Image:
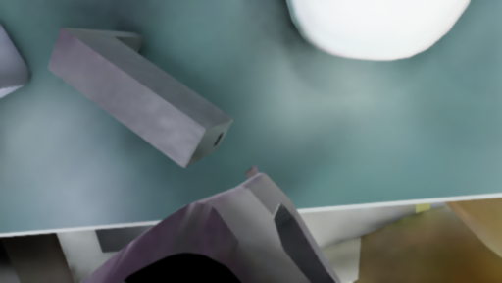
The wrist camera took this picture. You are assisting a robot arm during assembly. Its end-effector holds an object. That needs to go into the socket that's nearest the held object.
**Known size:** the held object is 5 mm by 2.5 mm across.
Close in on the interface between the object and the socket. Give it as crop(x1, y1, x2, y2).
crop(160, 100, 260, 200)
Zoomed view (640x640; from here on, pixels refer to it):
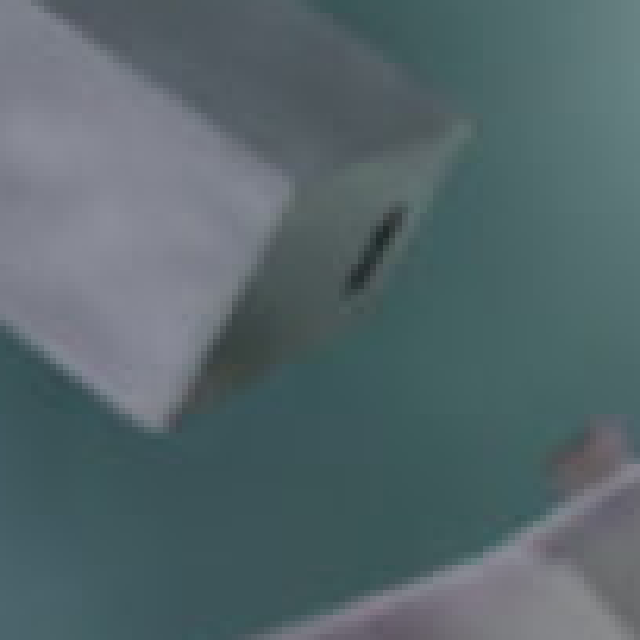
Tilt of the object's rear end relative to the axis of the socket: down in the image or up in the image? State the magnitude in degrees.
down, 22°
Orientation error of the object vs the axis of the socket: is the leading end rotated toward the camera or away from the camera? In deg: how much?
away, 8°
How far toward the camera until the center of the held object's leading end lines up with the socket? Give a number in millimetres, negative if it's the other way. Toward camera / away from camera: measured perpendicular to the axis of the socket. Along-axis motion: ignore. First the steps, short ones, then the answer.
Leading end at (579, 439), socket at (375, 250)
Gap along the axis ≈ 13.8 mm
Pushed straight in, it lands at (363, 287)
Its miss has a component of 12.0 px away from the camera
Scale that way ≈ 4.37 px/mm
Offset = 12.0 / 4.37 = 2.7 mm
Answer: +2.7
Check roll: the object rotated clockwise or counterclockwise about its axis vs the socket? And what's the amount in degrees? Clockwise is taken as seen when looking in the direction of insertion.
Hard to tell from this view: somewhere between 25° clockwise and 5° counterclockwise. I'd look again from closer, or from another side.
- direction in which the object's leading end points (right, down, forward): [-0.53, -0.80, 0.27]
